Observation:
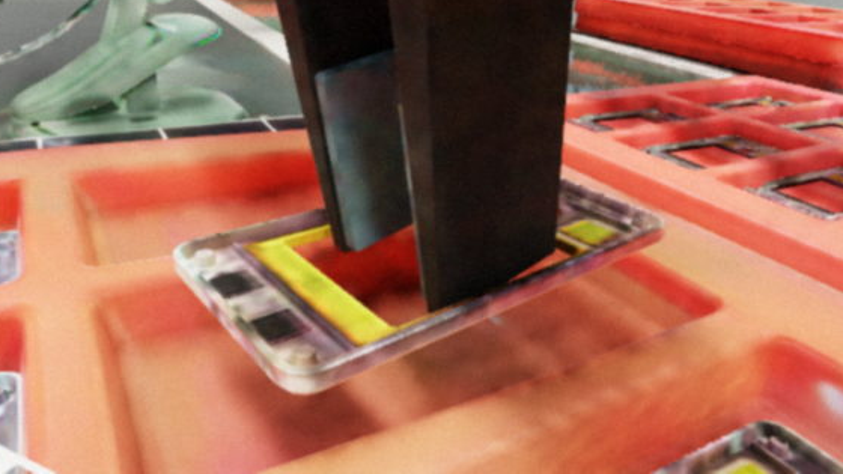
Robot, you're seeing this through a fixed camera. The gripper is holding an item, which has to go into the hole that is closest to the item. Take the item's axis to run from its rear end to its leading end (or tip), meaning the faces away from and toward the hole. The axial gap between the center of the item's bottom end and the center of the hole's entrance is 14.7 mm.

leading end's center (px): (441, 253)
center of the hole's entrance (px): (419, 301)
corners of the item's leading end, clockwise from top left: (167, 267), (515, 175), (671, 240), (292, 410)
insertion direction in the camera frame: [-0.05, 0.92, 0.39]
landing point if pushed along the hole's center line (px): (437, 313)
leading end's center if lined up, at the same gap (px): (423, 242)

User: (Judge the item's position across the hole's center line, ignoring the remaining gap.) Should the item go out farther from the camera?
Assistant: Yes

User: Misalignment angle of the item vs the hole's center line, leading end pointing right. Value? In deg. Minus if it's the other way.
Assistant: 0

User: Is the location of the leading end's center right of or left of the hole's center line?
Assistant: right

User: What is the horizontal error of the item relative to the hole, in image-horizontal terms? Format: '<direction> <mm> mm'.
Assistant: right 4.1 mm

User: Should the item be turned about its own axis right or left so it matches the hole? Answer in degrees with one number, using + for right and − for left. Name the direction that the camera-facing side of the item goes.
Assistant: -9
